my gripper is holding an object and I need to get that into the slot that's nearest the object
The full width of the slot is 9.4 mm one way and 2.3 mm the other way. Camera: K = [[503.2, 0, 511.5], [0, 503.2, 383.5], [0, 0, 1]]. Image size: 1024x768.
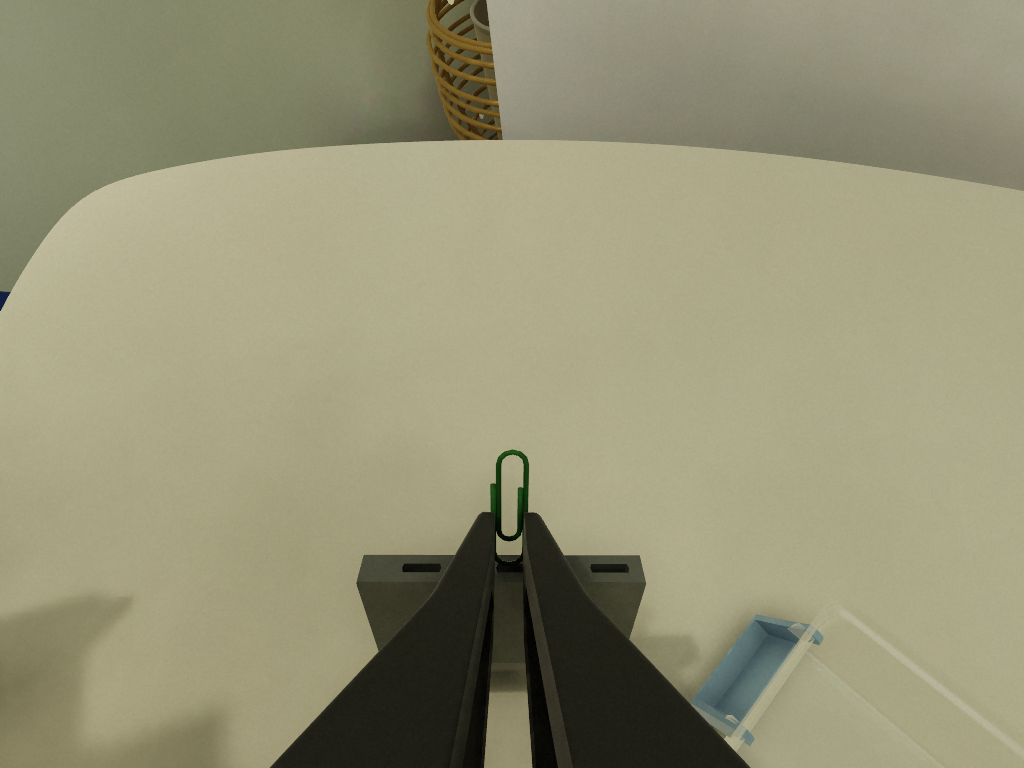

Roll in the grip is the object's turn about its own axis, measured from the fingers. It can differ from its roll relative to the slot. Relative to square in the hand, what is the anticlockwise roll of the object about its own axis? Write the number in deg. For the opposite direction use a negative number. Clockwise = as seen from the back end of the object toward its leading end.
1
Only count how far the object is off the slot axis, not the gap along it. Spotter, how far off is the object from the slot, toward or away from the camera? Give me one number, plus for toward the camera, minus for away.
+4 mm
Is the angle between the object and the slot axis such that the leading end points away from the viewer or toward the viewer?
Toward
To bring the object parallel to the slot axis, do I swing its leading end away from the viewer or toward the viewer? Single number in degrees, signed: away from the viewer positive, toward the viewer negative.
18
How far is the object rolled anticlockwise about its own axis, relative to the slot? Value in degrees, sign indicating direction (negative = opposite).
1
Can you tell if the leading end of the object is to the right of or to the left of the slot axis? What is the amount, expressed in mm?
Left, 2 mm
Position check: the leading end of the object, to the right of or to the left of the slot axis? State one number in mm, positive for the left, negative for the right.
2
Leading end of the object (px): (509, 566)
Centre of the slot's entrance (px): (515, 568)
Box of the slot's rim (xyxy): [496, 563, 535, 572]
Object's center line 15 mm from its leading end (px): (509, 509)
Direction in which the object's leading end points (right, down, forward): [-0.01, 0.94, 0.34]
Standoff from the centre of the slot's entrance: 7 mm
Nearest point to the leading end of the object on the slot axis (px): (516, 549)
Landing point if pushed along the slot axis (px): (508, 584)
